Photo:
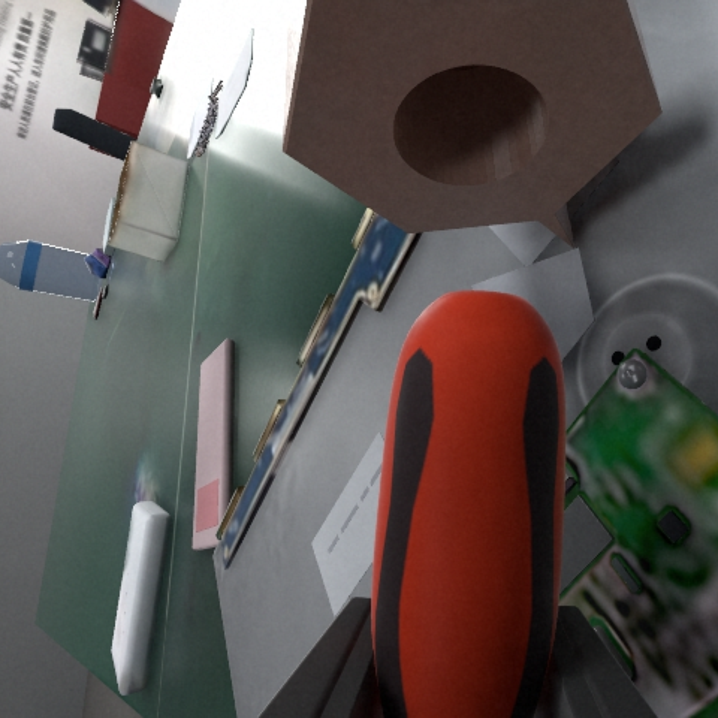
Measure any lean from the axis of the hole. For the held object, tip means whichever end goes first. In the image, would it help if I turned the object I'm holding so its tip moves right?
No

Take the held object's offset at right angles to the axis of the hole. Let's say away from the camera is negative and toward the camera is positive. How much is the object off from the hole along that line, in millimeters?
+2.5 mm

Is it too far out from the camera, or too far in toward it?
Too far in toward the camera, 2.5 mm.

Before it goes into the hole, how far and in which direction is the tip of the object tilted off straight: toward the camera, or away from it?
12° toward the camera

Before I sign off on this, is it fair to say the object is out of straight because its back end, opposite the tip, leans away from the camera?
Yes
